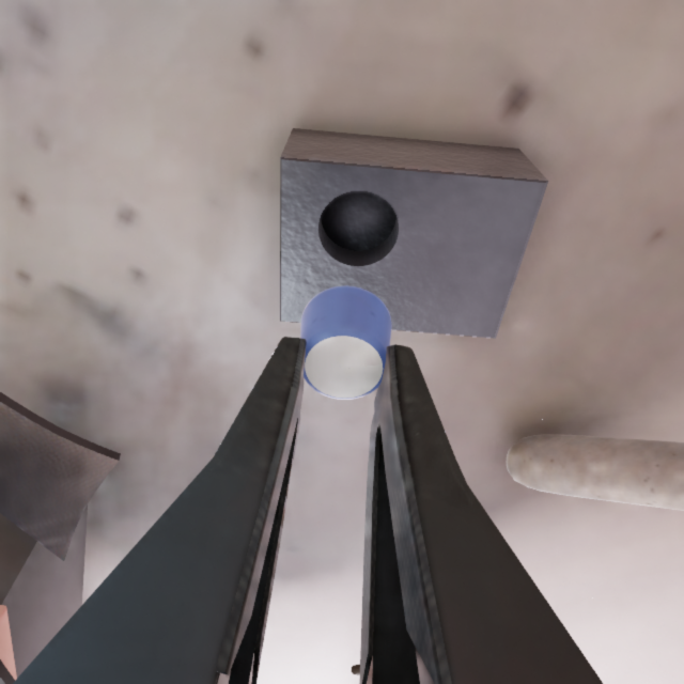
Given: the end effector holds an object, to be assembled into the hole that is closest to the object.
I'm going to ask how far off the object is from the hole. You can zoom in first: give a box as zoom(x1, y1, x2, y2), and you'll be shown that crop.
zoom(220, 160, 510, 450)
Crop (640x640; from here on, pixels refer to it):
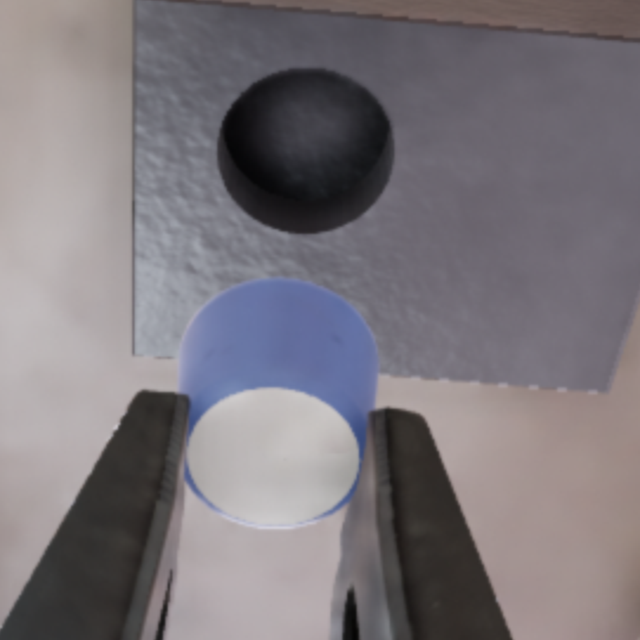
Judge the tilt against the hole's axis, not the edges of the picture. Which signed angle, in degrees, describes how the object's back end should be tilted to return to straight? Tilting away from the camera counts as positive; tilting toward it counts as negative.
+2.8°
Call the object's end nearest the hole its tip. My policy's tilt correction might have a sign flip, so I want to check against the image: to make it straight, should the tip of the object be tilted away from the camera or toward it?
The tip should be tilted toward the camera.
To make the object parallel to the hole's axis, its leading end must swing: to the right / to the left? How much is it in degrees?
left, 0.6°
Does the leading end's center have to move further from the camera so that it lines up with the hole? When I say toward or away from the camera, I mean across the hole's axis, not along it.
no
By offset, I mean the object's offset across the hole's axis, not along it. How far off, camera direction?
8 mm too far from the camera.
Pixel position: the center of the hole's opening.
(305, 155)
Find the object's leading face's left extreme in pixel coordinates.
(178, 361)
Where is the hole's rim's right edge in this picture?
(394, 156)
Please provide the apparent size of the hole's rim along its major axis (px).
177 px
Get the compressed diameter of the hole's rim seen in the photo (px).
165 px
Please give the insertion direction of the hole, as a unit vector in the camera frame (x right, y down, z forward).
[0.03, -0.60, 0.80]
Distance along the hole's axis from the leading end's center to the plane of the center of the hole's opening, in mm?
32 mm
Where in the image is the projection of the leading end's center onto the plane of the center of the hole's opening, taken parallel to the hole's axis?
(284, 213)
